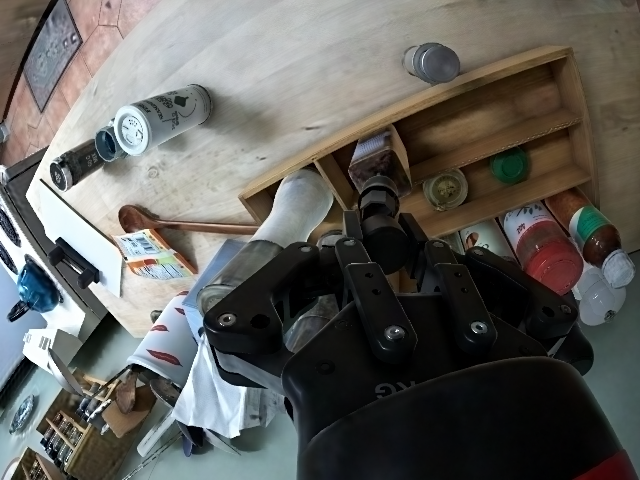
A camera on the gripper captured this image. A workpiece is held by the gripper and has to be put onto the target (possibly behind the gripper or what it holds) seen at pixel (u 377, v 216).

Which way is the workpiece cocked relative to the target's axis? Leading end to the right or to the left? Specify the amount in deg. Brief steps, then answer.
Leading end at [379, 237]
10 mm back along its center line: [382, 245]
If it were straight, that would be at [378, 248]
The difference has a component of 4.0 px to the right
At about 1.92 px/mm, that's 4.0 / 1.92 = 2.1 mm
Its back end leans asin(2.1 / 10) = 12° that way, so its leading end points to the left
Final answer: left, 12°
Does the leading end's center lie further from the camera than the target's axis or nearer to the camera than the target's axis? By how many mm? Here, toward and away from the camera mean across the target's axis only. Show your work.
Leading end at [379, 237], target at [377, 216]
Gap along the axis ≈ 16.4 mm
Pushed straight on, it lands at [380, 222]
Its miss has a component of 5.0 px further from the camera
Scale that way ≈ 1.46 px/mm
Offset = 5.0 / 1.46 = 3.4 mm
Final answer: further, 3.4 mm
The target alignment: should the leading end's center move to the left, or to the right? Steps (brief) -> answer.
Leading end at [379, 237], target at [377, 216]
Gap along the axis ≈ 16.4 mm
Pushed straight on, it lands at [380, 222]
Its miss has a component of 3.6 px to the right
Scale that way ≈ 1.69 px/mm
Offset = 3.6 / 1.69 = 2.1 mm
Final answer: left
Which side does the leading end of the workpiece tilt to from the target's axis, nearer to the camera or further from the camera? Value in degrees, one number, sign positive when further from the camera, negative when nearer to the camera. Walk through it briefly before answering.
Leading end at [379, 237]
10 mm back along its center line: [382, 245]
If it were straight, that would be at [378, 248]
The difference has a component of 2.8 px nearer to the camera
At about 1.56 px/mm, that's 2.8 / 1.56 = 1.8 mm
Its back end leans asin(1.8 / 10) = 10° that way, so its leading end points further from the camera
Final answer: 10
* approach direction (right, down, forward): [0.21, -0.57, 0.79]
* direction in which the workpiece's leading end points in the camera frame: [0.00, -0.42, 0.91]
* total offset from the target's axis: 4.1 mm
